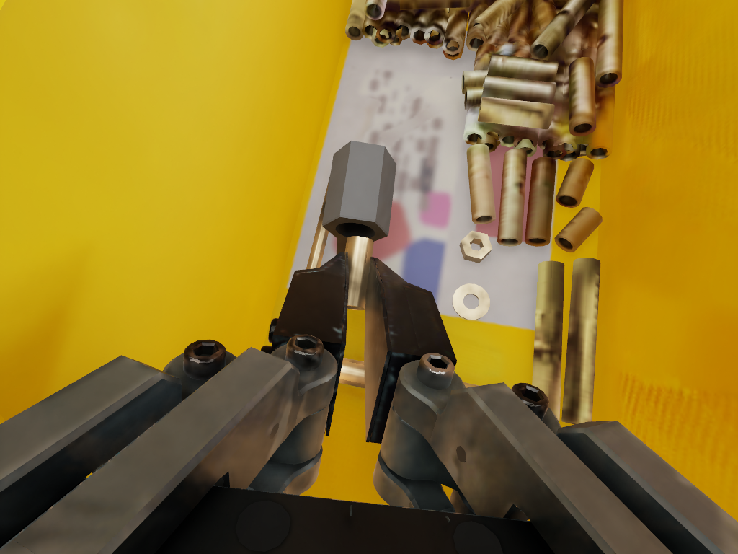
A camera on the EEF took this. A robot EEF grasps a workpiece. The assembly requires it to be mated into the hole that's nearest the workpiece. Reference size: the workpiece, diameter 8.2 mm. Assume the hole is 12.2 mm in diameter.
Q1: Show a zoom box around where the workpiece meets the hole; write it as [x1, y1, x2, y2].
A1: [290, 200, 430, 340]
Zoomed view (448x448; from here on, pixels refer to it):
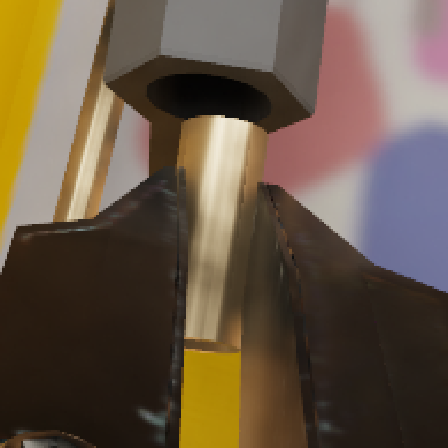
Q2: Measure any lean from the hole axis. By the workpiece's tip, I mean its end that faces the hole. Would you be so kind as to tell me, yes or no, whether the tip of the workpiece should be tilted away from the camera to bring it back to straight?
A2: Yes
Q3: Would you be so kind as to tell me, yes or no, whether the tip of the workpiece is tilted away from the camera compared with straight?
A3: No
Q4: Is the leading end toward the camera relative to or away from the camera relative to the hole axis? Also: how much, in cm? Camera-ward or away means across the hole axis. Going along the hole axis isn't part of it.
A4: Toward, 0.02 cm
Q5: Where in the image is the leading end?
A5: [225, 131]
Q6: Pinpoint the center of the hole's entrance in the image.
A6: [209, 100]
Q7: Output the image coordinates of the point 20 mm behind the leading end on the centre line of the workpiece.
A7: [196, 337]
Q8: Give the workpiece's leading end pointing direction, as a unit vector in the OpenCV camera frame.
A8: [0.12, -0.97, 0.23]
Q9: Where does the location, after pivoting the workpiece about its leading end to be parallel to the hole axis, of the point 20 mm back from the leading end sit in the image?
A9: [198, 335]
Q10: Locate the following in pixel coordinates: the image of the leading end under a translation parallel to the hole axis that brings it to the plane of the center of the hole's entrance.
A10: [228, 102]
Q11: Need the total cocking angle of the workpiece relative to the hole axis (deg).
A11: 3 degrees
